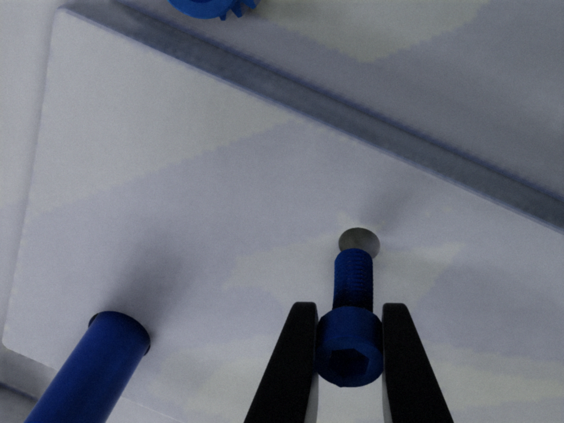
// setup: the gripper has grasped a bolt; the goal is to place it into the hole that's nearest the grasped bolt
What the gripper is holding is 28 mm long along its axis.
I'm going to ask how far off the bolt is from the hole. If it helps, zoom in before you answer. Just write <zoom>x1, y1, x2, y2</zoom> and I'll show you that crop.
<zoom>230, 150, 460, 380</zoom>
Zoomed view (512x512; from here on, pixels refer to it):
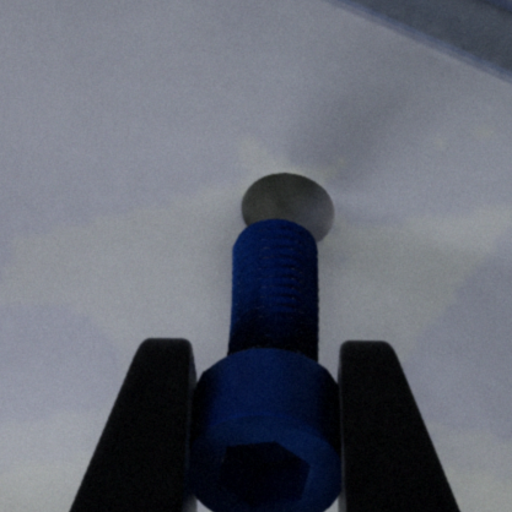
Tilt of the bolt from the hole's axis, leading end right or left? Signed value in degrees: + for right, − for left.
-6
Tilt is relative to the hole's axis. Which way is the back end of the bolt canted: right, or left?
It's canted right.
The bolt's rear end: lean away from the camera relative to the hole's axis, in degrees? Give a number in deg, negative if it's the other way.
1
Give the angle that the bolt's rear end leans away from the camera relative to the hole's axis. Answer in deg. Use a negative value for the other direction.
1
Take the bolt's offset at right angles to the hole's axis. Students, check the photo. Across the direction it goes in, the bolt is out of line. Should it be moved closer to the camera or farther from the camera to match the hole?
Farther
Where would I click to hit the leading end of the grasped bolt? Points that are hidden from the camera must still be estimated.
(275, 248)
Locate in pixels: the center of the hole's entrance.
(287, 212)
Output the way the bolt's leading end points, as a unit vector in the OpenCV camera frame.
[0.12, -0.56, 0.82]
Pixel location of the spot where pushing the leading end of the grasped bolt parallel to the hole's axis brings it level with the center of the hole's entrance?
(284, 206)
